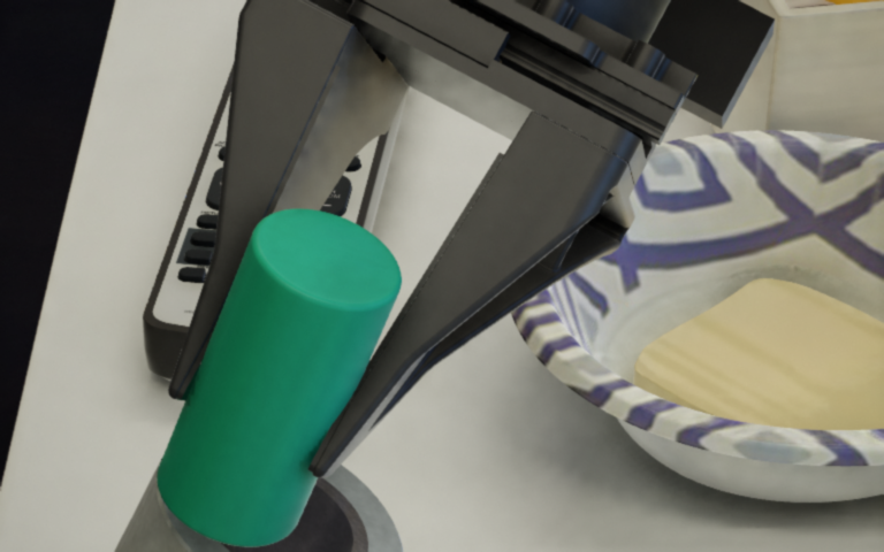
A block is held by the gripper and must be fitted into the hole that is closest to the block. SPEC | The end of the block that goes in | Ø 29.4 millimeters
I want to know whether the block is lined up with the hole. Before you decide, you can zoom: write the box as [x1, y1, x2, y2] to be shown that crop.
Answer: [0, 62, 490, 552]
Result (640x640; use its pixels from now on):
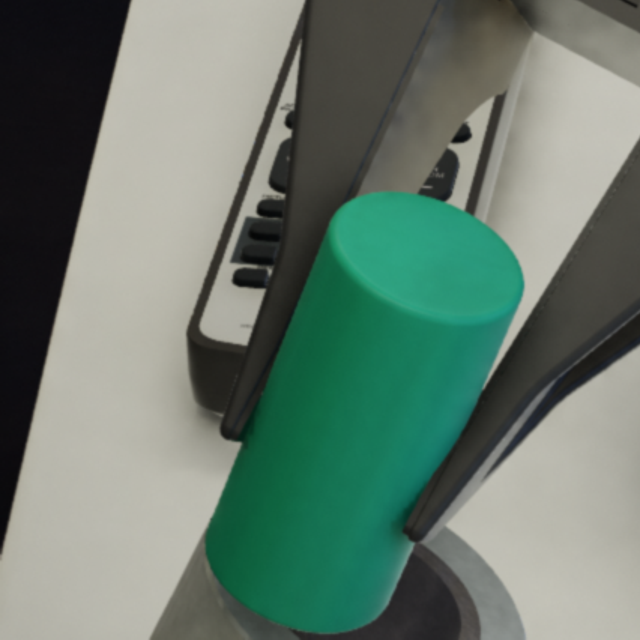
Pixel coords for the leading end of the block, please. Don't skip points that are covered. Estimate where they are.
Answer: [297, 568]
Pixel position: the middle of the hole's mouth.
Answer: [368, 595]
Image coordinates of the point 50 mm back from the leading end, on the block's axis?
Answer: [402, 313]
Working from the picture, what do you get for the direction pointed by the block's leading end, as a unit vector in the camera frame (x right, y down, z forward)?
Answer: [-0.34, 0.76, 0.55]
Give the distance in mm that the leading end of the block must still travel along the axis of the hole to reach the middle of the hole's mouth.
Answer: 10.9 mm
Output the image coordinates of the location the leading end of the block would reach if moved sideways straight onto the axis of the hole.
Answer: [396, 544]
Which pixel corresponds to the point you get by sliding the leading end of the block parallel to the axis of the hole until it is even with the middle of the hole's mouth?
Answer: [269, 620]
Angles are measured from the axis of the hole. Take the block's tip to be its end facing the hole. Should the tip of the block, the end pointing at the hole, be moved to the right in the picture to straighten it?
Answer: No
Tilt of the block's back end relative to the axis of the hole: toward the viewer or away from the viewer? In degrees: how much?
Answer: Toward, 2 degrees
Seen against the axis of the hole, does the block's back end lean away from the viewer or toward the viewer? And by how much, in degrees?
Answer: Toward, 2 degrees
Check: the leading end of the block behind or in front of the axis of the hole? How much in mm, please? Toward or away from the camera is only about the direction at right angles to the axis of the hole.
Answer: In front, 17.2 mm
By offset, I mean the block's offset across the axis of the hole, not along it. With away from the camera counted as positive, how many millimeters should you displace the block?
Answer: 17.2 mm
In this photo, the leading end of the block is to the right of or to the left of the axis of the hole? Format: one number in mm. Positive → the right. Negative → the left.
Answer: -11.4
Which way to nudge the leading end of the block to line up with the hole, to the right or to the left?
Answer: Right
